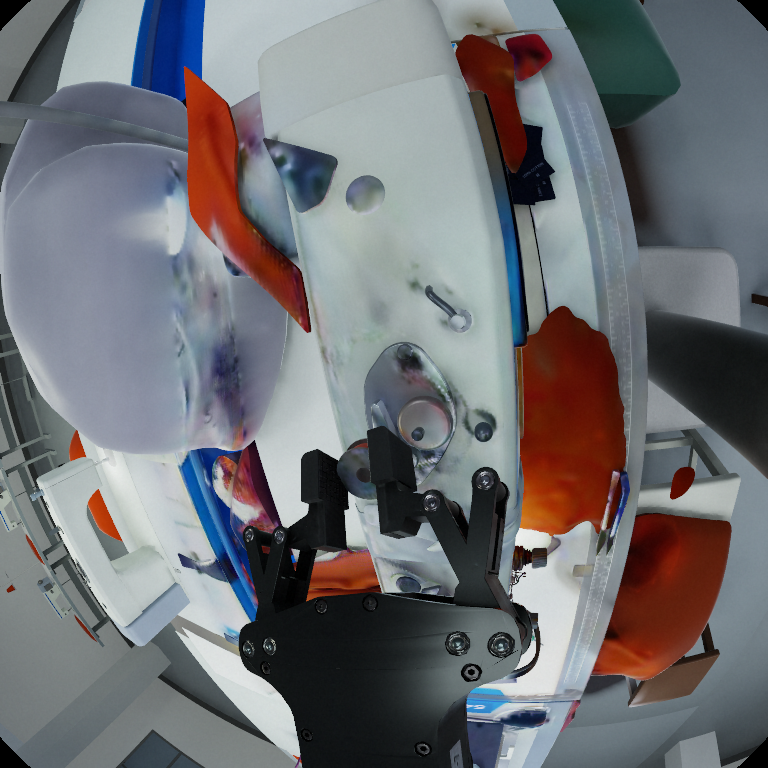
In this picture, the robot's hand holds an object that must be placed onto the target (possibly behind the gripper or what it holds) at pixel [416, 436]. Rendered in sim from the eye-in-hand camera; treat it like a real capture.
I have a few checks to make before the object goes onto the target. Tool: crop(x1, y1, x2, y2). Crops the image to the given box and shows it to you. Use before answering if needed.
crop(330, 390, 470, 530)
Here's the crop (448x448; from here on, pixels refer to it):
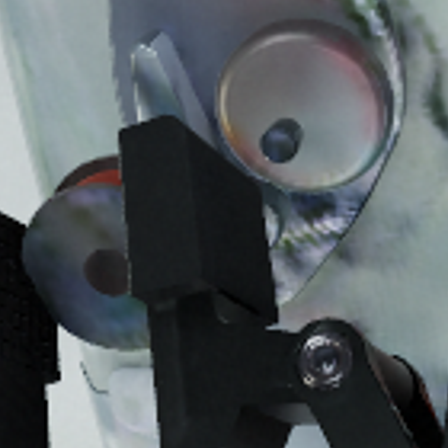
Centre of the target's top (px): (277,147)
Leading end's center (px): (134,235)
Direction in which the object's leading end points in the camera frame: [0.25, -0.28, 0.93]
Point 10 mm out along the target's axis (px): (259,176)
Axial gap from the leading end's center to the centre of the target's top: 35 mm
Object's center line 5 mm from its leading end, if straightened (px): (119,255)
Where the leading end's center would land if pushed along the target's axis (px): (220,126)
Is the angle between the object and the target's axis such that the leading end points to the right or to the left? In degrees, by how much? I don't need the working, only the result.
4° left
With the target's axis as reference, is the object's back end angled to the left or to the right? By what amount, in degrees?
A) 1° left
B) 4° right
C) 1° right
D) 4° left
B
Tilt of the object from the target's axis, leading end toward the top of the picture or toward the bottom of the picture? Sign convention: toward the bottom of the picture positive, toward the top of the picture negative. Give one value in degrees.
-1
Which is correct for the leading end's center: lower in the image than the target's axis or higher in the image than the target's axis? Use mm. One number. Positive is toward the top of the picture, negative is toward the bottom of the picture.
+2
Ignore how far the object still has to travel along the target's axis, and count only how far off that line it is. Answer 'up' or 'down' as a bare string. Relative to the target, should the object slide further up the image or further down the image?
down
